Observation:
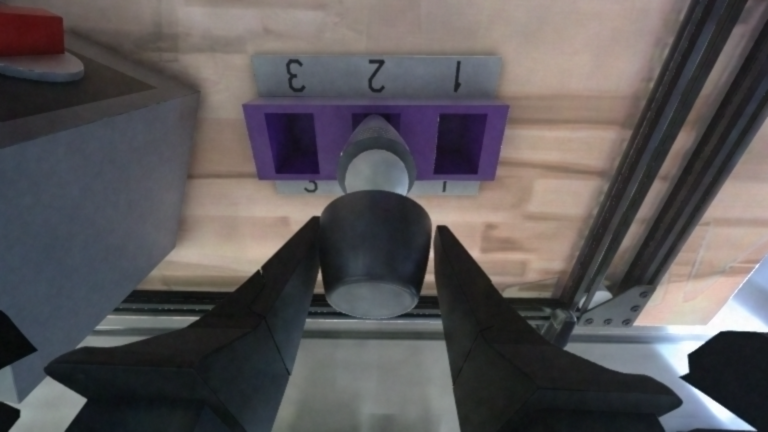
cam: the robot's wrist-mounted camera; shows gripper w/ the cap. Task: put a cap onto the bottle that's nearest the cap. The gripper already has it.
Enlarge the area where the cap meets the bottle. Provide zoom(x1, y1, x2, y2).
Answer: zoom(260, 150, 480, 370)
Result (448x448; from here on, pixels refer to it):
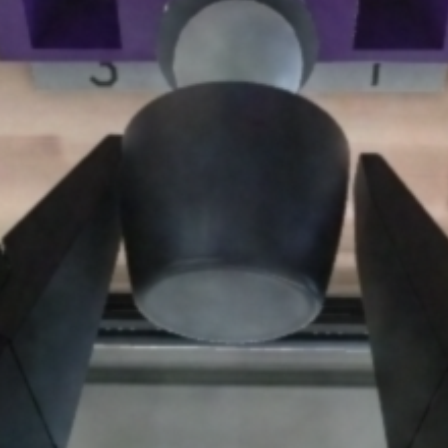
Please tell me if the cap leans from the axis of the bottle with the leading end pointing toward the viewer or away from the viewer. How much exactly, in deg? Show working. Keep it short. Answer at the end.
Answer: Leading end at (235,160)
30 mm back along its center line: (226,302)
If it were straight, that would be at (231,264)
The difference has a component of 45.6 px away from the viewer
At about 4.57 px/mm, that's 45.6 / 4.57 = 10.0 mm
Its rear end leans asin(10.0 / 30) = 19° that way, so its leading end points toward the viewer
Final answer: 19 degrees toward
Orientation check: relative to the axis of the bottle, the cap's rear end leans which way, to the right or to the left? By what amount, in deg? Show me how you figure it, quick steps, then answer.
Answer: Leading end at (235,160)
30 mm back along its center line: (226,302)
If it were straight, that would be at (231,264)
The difference has a component of 3.2 px to the left
At about 6.18 px/mm, that's 3.2 / 6.18 = 0.5 mm
Its rear end leans asin(0.5 / 30) = 1° that way, so its leading end points to the right
Final answer: 1 degree left
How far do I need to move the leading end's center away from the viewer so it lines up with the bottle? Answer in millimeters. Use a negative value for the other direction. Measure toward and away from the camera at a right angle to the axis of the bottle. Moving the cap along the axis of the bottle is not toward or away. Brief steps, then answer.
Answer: Leading end at (235,160), bottle at (237,93)
Gap along the axis ≈ 29.1 mm
Pushed straight on, it lands at (238,94)
Its miss has a component of 0.7 px away from the viewer
Scale that way ≈ 3.74 px/mm
Offset = 0.7 / 3.74 = 0.2 mm
Final answer: -0.2
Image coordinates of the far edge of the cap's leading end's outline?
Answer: (233,221)
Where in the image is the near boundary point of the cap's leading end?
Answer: (238,79)
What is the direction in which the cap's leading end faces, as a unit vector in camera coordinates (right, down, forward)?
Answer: [0.03, -0.76, 0.65]
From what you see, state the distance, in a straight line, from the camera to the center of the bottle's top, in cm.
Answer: 14.7 cm
